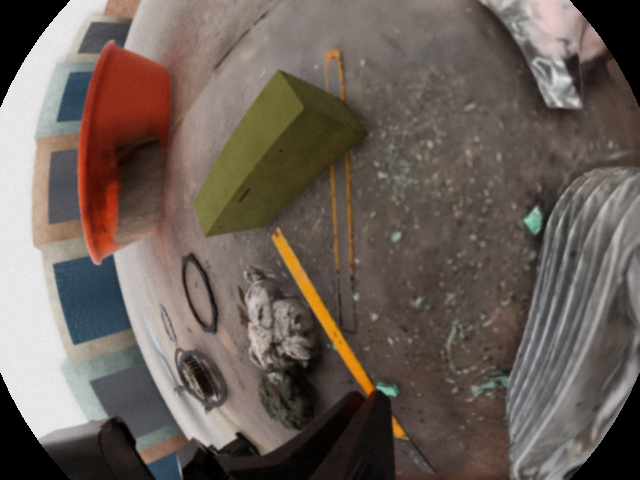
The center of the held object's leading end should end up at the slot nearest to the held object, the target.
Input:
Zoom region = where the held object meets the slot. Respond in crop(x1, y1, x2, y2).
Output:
crop(180, 140, 370, 330)
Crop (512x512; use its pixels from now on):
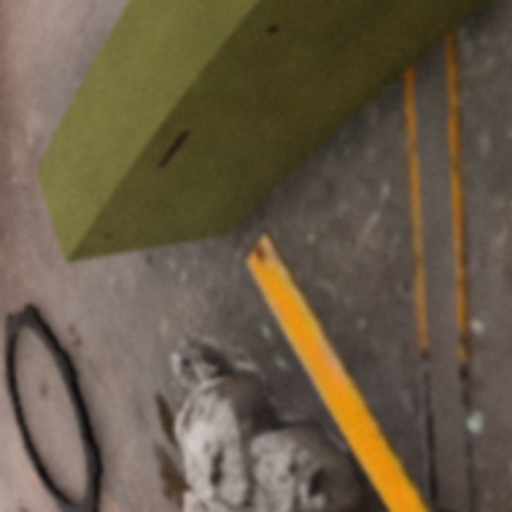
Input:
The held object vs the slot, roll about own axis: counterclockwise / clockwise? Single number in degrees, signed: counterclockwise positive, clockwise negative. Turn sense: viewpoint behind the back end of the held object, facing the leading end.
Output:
13.1
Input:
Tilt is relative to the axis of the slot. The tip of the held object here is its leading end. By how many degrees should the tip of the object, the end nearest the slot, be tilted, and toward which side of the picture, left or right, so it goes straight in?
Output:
4.8° to the right
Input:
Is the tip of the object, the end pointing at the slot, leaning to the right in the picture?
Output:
No
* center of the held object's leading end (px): (256, 246)
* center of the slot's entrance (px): (172, 150)
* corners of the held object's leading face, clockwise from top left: (265, 232), (269, 231), (249, 259), (244, 261)
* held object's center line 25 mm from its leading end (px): (324, 366)
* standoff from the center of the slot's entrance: 25.2 mm
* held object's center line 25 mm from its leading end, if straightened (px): (314, 372)
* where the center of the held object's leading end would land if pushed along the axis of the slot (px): (207, 133)
